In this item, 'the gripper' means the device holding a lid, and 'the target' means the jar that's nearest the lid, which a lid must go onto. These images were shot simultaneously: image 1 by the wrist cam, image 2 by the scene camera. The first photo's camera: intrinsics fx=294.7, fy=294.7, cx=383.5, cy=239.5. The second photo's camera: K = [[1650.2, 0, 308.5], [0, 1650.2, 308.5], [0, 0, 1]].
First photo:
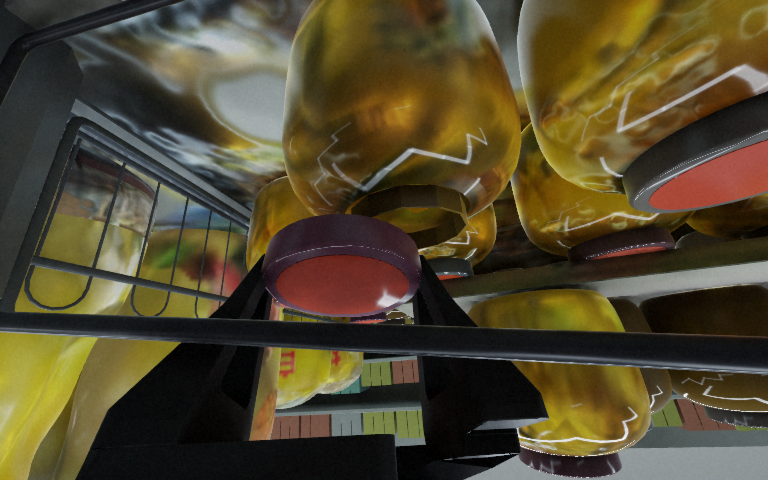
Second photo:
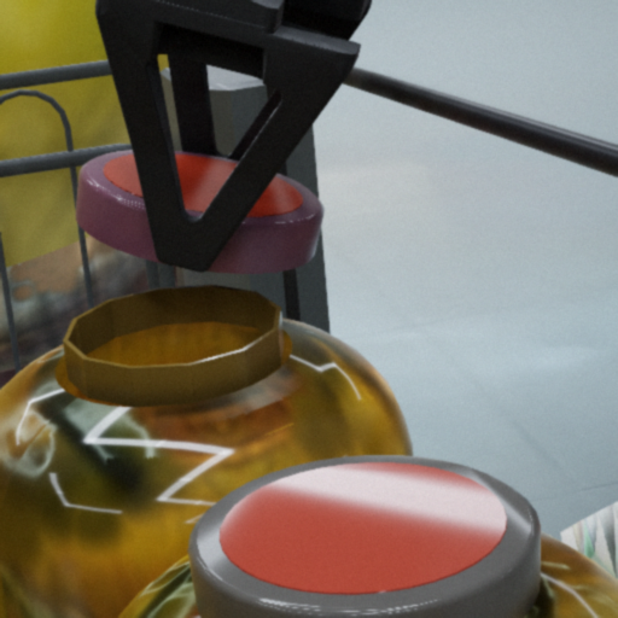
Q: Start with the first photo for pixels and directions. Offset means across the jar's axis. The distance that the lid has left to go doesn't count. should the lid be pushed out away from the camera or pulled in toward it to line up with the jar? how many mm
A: pushed out away from the camera, 7.7 mm
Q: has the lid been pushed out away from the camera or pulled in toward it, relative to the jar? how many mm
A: pulled in toward the camera, 7.7 mm
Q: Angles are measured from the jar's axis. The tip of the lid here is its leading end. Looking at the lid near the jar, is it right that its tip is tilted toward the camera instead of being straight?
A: No
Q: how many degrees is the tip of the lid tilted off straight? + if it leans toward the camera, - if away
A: -14°
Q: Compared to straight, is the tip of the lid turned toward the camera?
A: No
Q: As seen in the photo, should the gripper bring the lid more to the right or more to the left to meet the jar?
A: It should bring it more to the right.
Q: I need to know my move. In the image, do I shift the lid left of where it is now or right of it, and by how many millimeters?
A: Right of it, 34.0 mm
